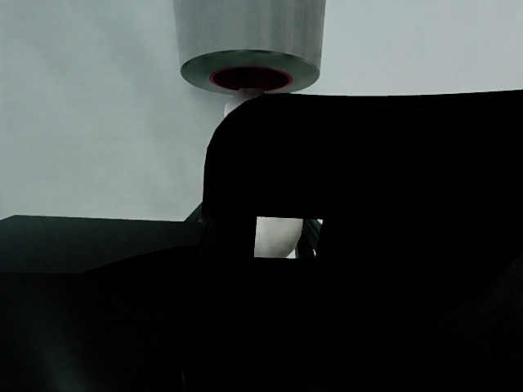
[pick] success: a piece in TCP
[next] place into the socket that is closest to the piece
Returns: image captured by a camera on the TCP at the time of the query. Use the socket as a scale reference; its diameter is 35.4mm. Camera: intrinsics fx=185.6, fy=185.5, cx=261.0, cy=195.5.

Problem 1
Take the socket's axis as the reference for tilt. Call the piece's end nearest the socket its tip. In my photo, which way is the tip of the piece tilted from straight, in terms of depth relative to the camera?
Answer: Toward the camera

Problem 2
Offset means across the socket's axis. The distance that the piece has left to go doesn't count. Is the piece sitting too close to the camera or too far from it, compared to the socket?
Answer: Too close

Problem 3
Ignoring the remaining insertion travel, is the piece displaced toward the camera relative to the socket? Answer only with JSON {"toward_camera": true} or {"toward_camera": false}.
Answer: {"toward_camera": true}

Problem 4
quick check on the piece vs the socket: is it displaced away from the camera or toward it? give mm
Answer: toward the camera, 3.8 mm
